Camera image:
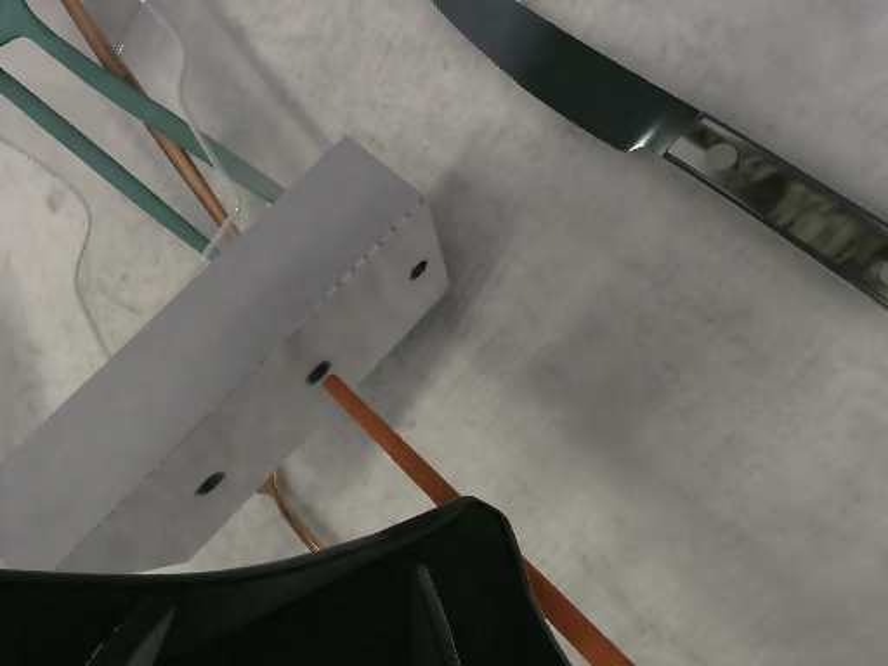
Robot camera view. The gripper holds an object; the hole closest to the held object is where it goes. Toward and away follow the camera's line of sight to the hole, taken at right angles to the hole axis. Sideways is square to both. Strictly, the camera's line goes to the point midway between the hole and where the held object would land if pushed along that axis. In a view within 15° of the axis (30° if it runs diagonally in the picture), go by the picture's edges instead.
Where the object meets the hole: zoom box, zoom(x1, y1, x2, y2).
zoom(270, 340, 450, 520)
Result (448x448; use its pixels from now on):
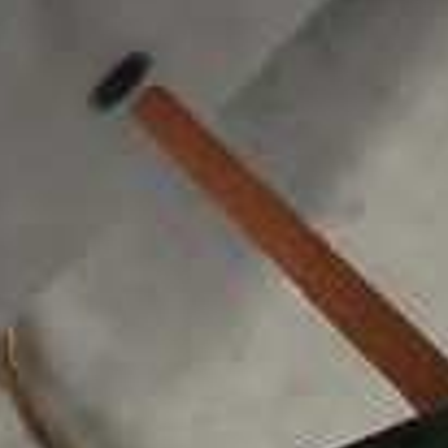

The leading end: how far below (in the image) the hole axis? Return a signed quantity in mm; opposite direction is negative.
-0.6

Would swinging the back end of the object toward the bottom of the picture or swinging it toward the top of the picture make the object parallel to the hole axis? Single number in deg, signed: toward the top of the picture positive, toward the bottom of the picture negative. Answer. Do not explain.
0.5

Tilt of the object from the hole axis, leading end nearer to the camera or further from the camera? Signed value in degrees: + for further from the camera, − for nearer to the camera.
0.9
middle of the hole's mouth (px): (120, 81)
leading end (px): (144, 97)
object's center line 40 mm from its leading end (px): (404, 356)
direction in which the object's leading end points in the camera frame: [-0.72, -0.63, 0.29]
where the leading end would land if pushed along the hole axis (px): (117, 71)
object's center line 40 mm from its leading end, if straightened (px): (407, 354)
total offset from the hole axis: 2.6 mm
